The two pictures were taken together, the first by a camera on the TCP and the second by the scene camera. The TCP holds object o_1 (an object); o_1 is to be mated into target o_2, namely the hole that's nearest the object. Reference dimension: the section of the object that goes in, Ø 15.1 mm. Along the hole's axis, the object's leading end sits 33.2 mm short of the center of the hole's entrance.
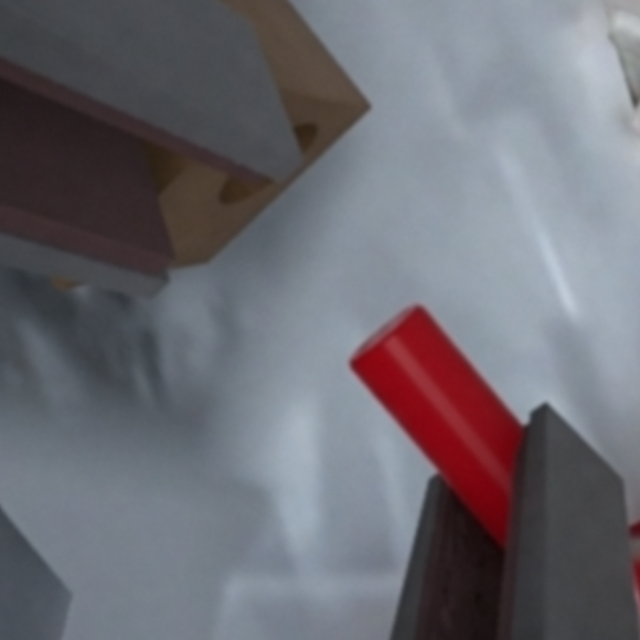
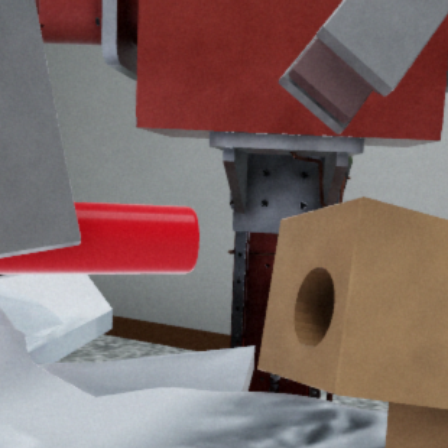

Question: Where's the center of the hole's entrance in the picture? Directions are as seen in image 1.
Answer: (268, 164)
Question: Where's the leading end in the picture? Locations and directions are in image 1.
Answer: (382, 331)
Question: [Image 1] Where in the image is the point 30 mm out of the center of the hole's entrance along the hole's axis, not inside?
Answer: (385, 310)
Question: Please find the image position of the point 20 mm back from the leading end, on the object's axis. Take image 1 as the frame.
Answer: (464, 428)
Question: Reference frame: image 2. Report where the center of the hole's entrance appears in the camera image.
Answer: (313, 307)
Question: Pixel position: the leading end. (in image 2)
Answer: (191, 240)
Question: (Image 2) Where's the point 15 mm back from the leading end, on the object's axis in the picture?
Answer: (123, 238)
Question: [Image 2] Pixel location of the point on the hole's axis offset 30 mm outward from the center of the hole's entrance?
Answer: (196, 285)
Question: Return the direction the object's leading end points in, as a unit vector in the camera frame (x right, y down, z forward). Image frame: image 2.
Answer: [0.94, 0.02, 0.34]
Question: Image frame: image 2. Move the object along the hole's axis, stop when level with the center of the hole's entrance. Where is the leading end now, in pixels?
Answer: (320, 267)
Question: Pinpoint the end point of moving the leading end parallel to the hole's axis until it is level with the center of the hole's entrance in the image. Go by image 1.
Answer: (245, 160)
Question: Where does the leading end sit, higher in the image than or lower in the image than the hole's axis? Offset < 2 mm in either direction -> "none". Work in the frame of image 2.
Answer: Higher
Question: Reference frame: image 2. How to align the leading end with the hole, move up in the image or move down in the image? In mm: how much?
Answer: 9.7 mm down
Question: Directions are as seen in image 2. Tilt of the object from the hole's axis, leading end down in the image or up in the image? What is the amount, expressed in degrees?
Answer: 10.9 deg up
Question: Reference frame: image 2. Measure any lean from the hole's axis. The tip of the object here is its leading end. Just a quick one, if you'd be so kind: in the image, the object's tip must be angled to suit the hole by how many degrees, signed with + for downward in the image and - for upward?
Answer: +10.9°
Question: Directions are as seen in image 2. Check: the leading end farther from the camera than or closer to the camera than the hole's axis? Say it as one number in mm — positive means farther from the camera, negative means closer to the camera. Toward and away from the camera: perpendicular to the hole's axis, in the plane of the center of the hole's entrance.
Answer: 0.2
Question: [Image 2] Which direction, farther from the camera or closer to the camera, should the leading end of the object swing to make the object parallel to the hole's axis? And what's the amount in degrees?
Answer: 1.3 deg farther
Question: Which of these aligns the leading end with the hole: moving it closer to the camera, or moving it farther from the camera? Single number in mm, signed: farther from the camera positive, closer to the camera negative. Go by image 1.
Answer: 9.4
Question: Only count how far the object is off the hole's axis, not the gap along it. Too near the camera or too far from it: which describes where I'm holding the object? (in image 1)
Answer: Too near the camera.
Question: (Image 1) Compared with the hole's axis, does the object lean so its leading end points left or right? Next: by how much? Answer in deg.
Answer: 1.3 deg left
